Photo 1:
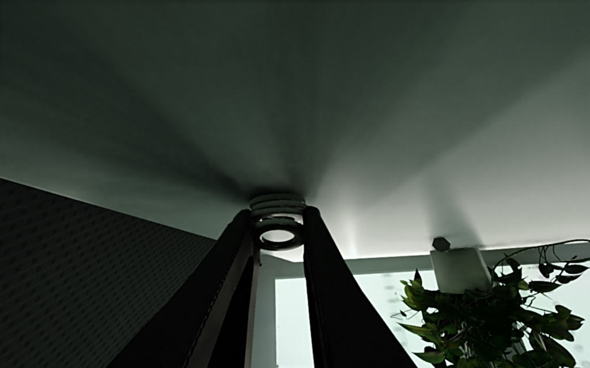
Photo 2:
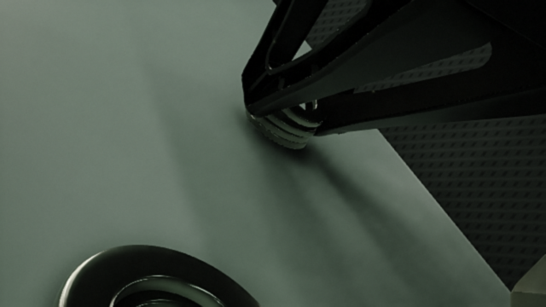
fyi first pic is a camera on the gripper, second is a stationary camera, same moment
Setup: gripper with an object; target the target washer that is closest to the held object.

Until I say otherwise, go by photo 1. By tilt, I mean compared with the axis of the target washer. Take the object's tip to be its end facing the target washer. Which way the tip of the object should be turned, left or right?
It should be turned to the left.

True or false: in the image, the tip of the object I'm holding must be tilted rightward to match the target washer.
False

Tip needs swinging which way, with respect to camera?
Toward the camera.

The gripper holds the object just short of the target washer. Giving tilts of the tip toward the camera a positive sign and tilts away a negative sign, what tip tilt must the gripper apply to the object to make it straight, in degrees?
+20°

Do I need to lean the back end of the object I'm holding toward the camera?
No.
